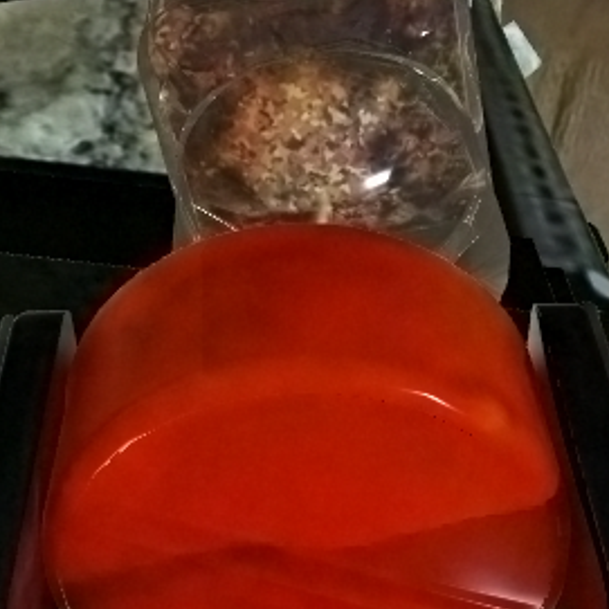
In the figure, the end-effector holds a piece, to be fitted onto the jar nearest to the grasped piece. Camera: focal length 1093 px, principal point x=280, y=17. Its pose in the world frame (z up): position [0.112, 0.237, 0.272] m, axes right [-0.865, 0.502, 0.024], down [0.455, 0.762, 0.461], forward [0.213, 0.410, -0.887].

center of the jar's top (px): x=340, y=271
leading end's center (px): x=301, y=409
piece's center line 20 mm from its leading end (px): x=306, y=557
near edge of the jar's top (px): x=330, y=127
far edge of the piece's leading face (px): x=316, y=565
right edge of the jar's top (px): x=512, y=258
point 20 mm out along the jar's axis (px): x=351, y=372
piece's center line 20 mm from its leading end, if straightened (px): x=309, y=558
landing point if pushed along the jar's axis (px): x=293, y=244

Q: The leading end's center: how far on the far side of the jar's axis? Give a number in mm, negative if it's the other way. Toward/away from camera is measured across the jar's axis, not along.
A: -5.7

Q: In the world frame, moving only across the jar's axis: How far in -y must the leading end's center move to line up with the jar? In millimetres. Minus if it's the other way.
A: -8.0

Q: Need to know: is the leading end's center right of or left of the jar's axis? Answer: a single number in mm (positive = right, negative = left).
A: -6.6

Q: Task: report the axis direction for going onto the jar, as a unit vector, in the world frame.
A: [0.00, 0.00, -1.00]

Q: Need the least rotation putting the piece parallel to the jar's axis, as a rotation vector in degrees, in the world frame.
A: [-1, -1, 0]

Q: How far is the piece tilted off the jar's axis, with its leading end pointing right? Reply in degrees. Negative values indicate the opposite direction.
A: +1

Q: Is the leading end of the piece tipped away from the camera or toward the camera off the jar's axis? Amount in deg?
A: away, 1°

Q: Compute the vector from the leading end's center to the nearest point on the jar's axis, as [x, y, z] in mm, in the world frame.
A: [-3.5, 8.0, 0.0]
